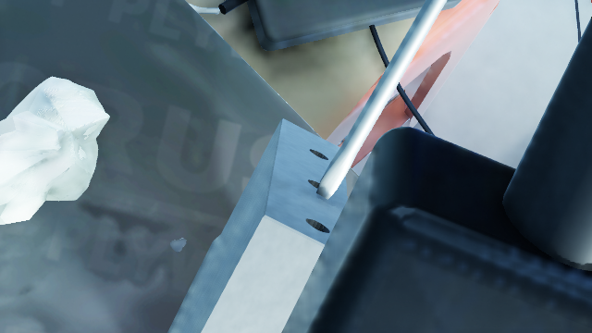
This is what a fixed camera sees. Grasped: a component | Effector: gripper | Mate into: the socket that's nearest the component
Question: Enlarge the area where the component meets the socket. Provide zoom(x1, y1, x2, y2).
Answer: zoom(280, 100, 440, 260)
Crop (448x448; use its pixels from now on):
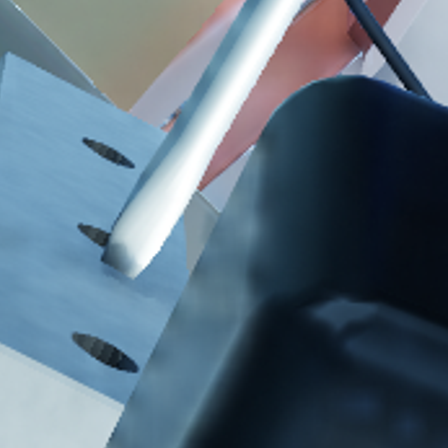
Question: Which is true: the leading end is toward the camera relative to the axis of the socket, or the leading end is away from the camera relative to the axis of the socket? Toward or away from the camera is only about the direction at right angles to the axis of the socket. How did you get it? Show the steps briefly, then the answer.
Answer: Leading end at (117, 269), socket at (107, 240)
Gap along the axis ≈ 0.7 mm
Pushed straight in, it lands at (113, 276)
Its miss has a component of 27.8 px toward the camera
Scale that way ≈ 3.0 px/mm
Offset = 27.8 / 3.0 = 9.3 mm
Final answer: Toward
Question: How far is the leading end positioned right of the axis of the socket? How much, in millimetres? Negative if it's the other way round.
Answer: 2.0
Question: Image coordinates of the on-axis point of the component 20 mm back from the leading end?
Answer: (232, 71)
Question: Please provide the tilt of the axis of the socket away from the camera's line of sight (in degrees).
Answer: 75°
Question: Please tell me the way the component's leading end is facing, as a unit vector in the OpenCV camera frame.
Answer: [-0.48, 0.84, 0.24]
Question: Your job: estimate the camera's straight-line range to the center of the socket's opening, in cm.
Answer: 24.2 cm
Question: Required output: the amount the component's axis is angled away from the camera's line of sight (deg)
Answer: 75°
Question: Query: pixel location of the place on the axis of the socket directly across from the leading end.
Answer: (110, 234)
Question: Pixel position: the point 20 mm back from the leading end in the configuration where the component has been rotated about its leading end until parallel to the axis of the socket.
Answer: (227, 68)
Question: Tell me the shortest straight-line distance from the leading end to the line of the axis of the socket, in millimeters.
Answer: 9.5 mm
